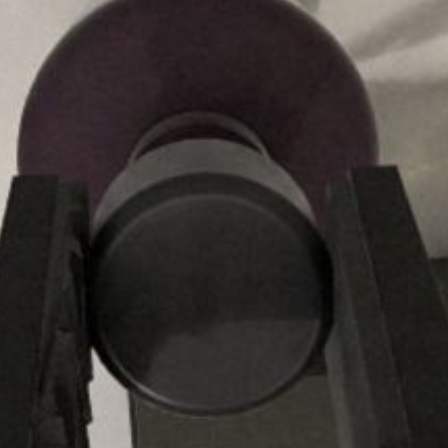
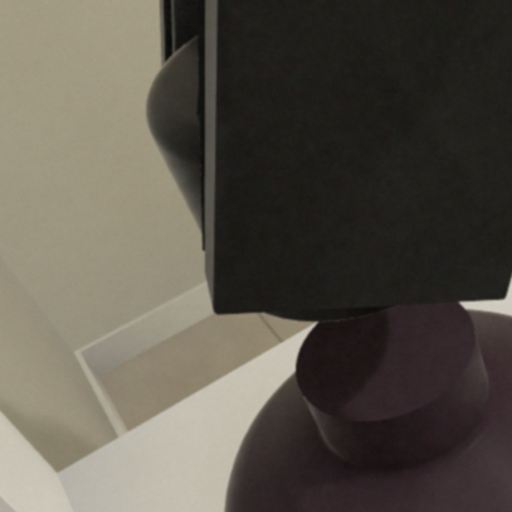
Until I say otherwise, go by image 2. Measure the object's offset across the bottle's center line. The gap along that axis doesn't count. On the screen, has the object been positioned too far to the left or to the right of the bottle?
It has been positioned too far to the right.

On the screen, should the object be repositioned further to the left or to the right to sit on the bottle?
It should be repositioned further to the left.

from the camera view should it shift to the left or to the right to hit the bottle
to the left
